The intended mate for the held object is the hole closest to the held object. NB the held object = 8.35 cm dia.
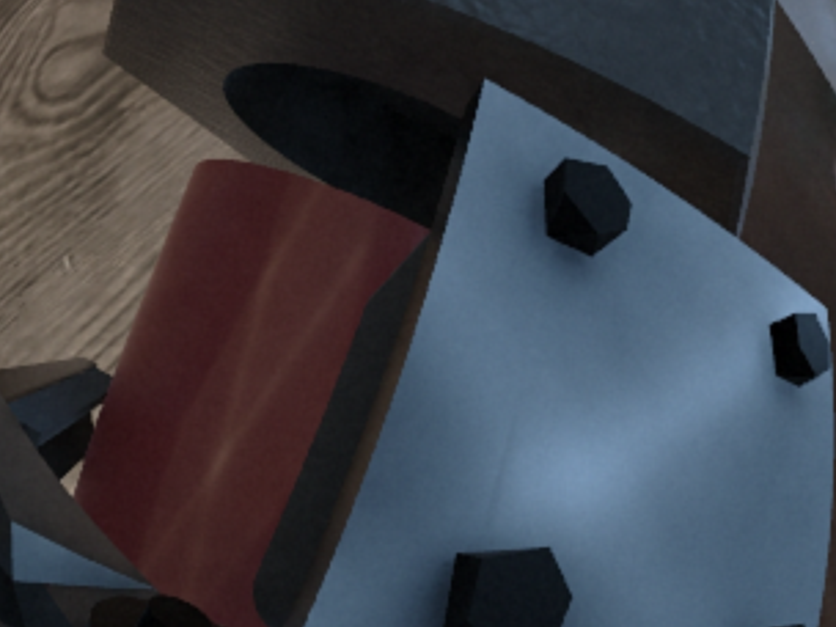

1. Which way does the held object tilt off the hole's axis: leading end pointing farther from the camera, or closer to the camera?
farther
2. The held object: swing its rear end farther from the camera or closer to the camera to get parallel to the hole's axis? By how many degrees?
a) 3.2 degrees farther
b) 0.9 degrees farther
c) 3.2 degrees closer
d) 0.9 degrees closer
a
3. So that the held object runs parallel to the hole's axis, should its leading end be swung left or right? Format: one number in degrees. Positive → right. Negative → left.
+1.1
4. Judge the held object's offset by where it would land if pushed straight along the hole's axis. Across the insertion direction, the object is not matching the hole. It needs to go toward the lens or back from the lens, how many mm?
Toward the lens, 6.5 mm.
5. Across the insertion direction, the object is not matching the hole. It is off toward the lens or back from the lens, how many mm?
Back from the lens, 6.5 mm.
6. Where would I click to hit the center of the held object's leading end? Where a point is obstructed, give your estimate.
(365, 254)
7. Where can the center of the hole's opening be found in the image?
(402, 176)
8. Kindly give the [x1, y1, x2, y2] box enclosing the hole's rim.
[223, 63, 593, 264]
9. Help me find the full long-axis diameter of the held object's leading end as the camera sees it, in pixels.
383 px
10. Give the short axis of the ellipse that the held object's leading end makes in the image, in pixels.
79 px
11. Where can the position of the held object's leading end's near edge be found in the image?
(386, 208)
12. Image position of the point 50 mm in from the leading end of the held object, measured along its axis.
(267, 462)
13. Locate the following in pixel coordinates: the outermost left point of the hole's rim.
(225, 99)
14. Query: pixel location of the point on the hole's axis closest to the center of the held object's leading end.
(368, 251)
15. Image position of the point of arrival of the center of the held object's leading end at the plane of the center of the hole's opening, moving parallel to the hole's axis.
(398, 183)
